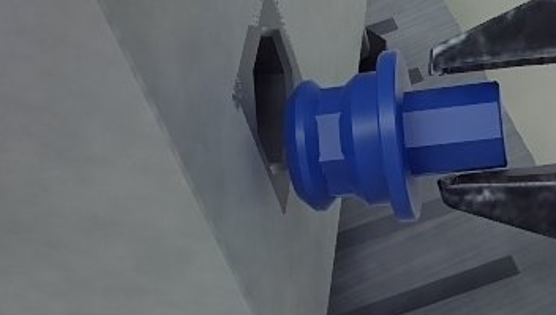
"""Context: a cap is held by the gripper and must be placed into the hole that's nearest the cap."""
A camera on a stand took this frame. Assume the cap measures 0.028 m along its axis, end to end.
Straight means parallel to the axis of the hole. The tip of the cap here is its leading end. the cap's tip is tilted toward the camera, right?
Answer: yes
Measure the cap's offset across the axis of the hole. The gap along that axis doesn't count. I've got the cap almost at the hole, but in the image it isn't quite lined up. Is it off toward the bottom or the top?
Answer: bottom
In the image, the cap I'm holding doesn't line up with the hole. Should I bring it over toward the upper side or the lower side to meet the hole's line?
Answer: upper
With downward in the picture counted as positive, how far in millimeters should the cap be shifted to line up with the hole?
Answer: -6.9 mm
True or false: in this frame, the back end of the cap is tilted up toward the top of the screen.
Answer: True
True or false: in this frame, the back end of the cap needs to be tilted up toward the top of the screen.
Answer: False
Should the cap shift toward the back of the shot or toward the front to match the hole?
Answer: Toward the back
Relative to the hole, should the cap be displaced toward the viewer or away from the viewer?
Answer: Away from the viewer
